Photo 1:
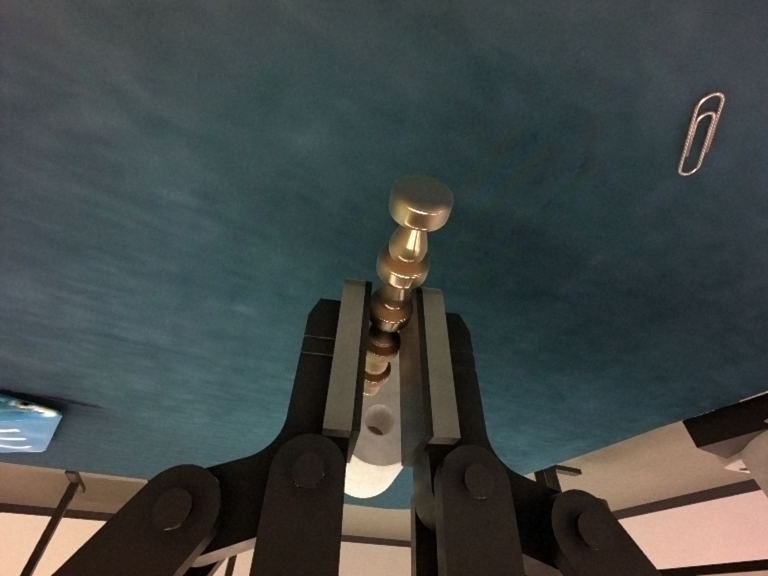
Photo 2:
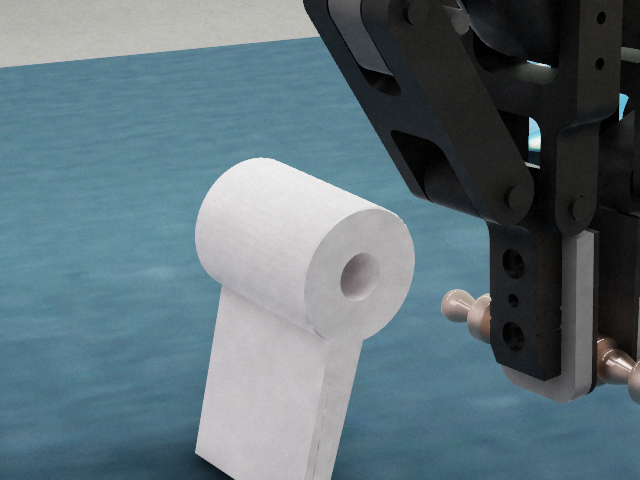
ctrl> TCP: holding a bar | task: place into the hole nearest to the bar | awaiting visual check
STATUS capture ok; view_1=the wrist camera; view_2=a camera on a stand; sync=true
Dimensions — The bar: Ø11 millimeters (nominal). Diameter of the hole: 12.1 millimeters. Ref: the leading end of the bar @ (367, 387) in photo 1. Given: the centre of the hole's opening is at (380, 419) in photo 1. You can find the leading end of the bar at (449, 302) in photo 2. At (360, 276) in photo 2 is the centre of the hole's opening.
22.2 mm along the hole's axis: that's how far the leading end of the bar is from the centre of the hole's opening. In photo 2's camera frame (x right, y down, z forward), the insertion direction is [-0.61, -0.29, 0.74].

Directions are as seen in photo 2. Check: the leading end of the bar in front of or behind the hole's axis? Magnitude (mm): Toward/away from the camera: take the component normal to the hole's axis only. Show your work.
Photo 2: leading end at (449, 302), hole at (360, 276)
Photo 1: leading end at (367, 387), hole at (380, 419)
Let g be the gap along the axis, d the offset away from photo 2's camera, and s the offset downward in photo 2
s ≈ -3.6 mm
In photo 2 it looks 21.0 mm out along the axis: 0.7 g + 0.72 d = 21.0
In photo 1 it looks -8.2 mm across the axis (right is positive): -0.98 d + 0.18 s = -8.2
Solving: g = 22.1 mm, d = 7.7 mm
Answer: 7.7 mm behind

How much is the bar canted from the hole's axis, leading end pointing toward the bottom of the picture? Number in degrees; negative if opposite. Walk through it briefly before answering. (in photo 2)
Leading end at (449, 302)
50 mm back along its center line: (610, 365)
If it were straight, that would be at (605, 377)
The difference has a component of 13.5 px toward the top of the picture
At about 4.73 px/mm, that's 13.5 / 4.73 = 2.9 mm
Its tail end leans asin(2.9 / 50) = 3° that way, so its leading end points toward the bottom of the picture
Answer: 3
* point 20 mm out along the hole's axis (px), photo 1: (390, 396)
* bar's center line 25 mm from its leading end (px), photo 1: (378, 351)
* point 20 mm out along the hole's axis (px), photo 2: (415, 303)
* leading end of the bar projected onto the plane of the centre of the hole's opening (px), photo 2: (387, 273)
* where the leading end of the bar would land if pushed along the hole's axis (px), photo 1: (358, 414)
